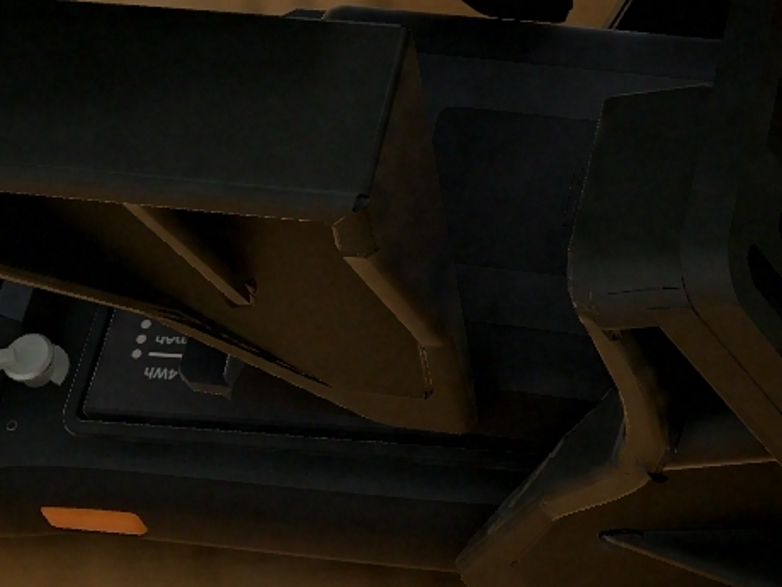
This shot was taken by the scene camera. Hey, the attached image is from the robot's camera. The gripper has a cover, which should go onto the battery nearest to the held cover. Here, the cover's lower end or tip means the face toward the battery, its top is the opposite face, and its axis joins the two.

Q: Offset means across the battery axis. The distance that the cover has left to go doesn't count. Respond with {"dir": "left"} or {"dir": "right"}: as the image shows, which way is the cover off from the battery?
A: {"dir": "right"}
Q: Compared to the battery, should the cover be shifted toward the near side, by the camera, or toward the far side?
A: Toward the far side, 15.2 mm.
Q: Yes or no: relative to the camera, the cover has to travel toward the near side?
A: No
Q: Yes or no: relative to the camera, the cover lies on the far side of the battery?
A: No
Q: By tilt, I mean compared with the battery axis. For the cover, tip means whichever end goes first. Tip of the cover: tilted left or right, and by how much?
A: Left by 7.7°
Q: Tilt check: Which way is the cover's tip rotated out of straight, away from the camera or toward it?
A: The tip is rotated 4.1° away from the camera.
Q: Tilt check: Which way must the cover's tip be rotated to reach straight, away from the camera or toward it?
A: The tip must be rotated 4.1° toward the camera.
